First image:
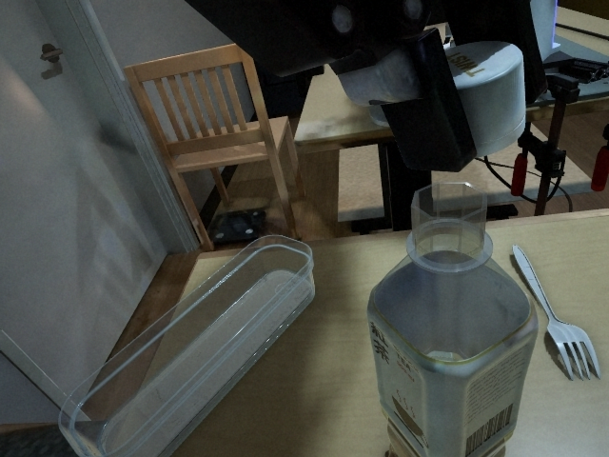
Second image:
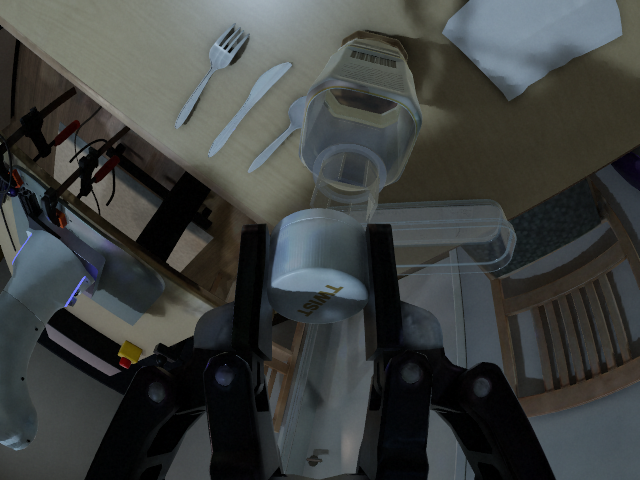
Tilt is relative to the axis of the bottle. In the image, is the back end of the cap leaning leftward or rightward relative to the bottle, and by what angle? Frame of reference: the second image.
Rightward, 10°
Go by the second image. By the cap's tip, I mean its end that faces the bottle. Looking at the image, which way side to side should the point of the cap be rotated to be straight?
Right
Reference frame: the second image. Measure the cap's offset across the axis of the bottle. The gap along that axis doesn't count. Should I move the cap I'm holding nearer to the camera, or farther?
I should move it farther.
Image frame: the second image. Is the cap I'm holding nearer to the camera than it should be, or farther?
It's nearer than it should be.
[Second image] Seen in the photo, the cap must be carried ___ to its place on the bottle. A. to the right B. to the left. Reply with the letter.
A
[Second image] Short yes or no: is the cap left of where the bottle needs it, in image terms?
Yes
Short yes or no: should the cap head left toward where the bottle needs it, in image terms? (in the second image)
No
